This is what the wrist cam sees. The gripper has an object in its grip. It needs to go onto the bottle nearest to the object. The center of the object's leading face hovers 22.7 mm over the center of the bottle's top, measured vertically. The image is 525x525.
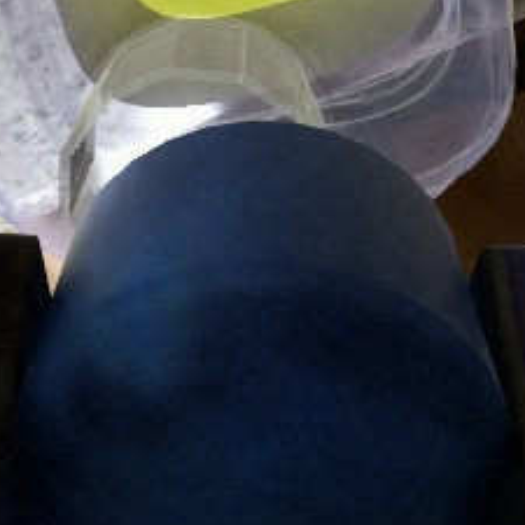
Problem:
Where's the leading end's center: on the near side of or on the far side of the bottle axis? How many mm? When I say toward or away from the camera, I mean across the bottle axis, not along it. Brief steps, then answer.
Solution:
Leading end at (259,292), bottle at (193,199)
Gap along the axis ≈ 22.7 mm
Pushed straight on, it lands at (259,201)
Its miss has a component of 2.7 px to the near side
Scale that way ≈ 6.99 px/mm
Offset = 2.7 / 6.99 = 0.4 mm
Answer: Near side, 0.4 mm
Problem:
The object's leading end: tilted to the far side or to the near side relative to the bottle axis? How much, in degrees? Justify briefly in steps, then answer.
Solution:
If it were straight, the object would be seen about 31° from end-on
It's seen about 36° from end-on
Its tail end leans 36 - 31 = 5° to the far side, so its leading end points to the near side
Answer: Near side, 5 degrees
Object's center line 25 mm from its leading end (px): (259,465)
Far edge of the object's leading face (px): (245,435)
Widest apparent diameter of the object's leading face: 389 px
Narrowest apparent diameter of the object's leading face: 320 px
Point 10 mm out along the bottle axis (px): (188,235)
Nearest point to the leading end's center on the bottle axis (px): (180,290)
